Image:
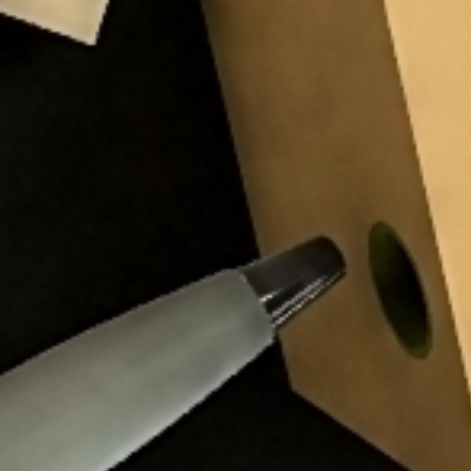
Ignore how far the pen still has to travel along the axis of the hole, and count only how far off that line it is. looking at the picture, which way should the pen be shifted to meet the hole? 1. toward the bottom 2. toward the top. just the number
1
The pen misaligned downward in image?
No
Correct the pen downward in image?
Yes
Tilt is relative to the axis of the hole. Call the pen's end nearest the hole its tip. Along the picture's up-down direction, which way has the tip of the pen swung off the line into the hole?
Upward
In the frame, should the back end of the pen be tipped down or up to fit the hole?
up
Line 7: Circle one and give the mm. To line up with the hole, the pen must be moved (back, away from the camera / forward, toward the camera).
Forward, toward the camera, 5 mm
